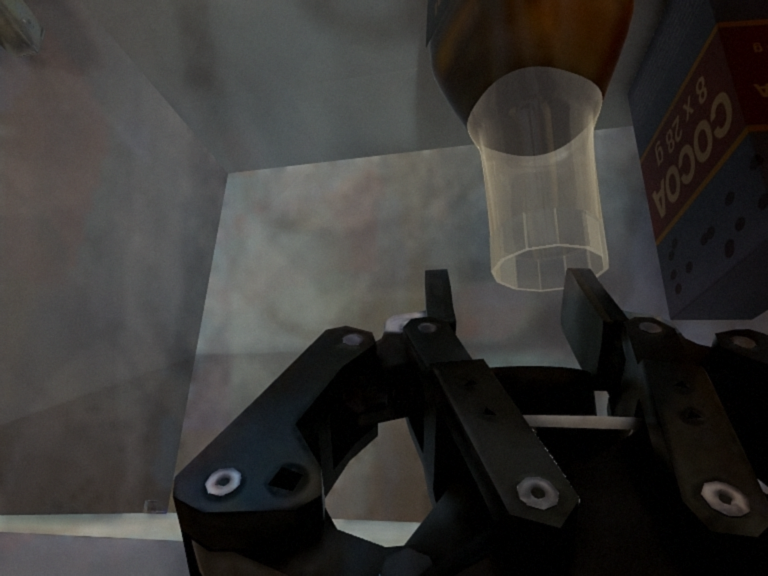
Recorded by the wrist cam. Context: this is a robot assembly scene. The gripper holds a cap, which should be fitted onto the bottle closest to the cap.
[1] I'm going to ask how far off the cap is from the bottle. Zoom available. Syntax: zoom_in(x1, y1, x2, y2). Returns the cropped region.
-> zoom_in(310, 130, 660, 480)
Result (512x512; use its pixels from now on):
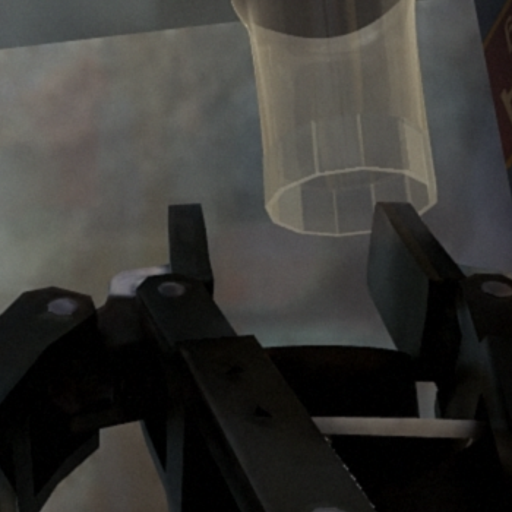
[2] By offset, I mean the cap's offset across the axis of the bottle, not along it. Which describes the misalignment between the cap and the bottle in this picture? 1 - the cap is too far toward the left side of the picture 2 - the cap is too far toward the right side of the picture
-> 1
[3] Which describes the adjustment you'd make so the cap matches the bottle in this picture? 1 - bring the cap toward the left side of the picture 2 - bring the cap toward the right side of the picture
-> 2
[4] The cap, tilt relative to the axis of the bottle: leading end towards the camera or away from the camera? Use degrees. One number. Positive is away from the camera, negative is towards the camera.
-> -5
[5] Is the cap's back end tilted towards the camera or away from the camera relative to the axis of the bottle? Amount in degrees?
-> away, 5 deg
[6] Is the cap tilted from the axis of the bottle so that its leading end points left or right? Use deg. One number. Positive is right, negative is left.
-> 0
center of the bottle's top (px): (349, 205)
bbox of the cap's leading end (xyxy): [199, 345, 411, 372]
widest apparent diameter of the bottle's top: 173 px
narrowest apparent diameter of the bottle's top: 66 px
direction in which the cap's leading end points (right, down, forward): [0.01, -0.96, 0.30]
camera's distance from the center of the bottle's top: 16.9 cm
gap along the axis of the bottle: 34.0 mm
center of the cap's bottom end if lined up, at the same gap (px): (364, 362)
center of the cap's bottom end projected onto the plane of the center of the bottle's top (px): (292, 204)
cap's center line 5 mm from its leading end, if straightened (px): (304, 386)
